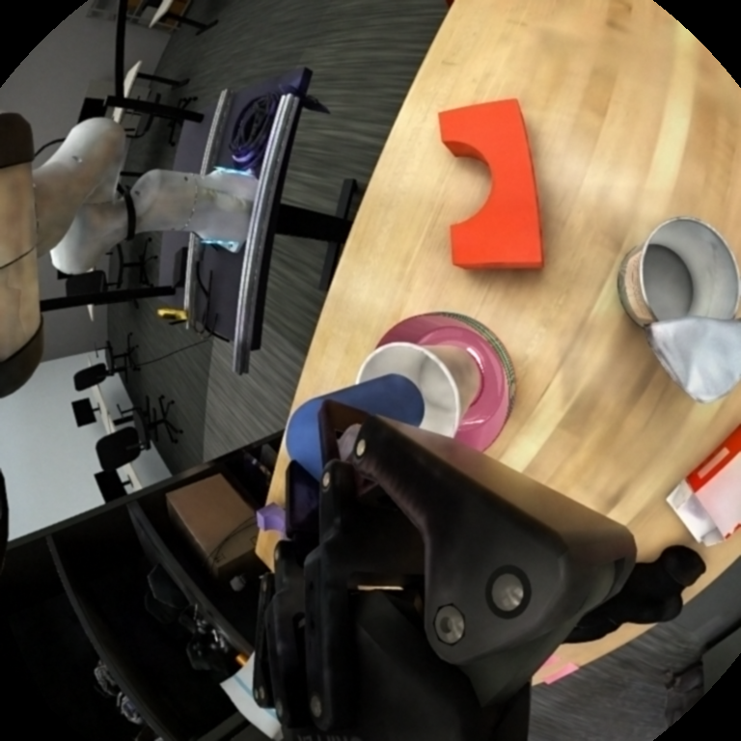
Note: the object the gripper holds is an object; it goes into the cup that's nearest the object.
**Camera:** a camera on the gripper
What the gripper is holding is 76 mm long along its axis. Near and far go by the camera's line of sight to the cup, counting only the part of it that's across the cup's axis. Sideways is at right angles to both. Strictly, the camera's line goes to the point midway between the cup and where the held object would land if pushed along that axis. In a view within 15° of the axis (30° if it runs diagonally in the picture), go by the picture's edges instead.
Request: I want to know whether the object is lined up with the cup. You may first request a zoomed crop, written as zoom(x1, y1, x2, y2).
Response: zoom(300, 280, 550, 530)
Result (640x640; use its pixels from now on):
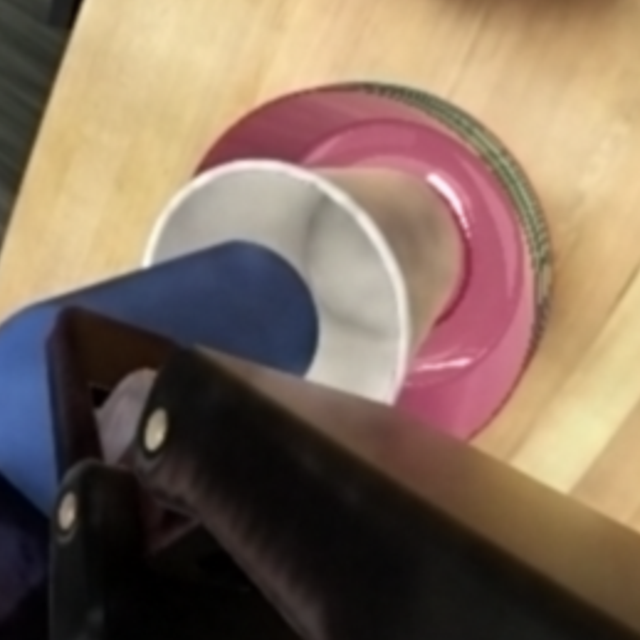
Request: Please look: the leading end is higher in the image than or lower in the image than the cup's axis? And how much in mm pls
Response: 2.5 mm higher
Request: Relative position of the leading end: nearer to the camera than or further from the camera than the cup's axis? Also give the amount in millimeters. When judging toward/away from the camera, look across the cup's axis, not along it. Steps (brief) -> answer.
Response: Leading end at (241, 322), cup at (263, 322)
Gap along the axis ≈ 11.8 mm
Pushed straight in, it lands at (264, 310)
Its miss has a component of 7.3 px nearer to the camera
Scale that way ≈ 3.36 px/mm
Offset = 7.3 / 3.36 = 2.2 mm
=> 2.2 mm nearer
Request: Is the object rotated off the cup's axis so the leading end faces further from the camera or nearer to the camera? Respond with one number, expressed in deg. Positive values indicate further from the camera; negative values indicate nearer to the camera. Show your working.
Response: Leading end at (241, 322)
20 mm back along its center line: (205, 342)
If it were straight, that would be at (196, 347)
The difference has a component of 10.2 px nearer to the camera
At about 3.65 px/mm, that's 10.2 / 3.65 = 2.8 mm
Its back end leans asin(2.8 / 20) = 8° that way, so its leading end points further from the camera
=> 8
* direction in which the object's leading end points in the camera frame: [0.45, -0.11, 0.88]
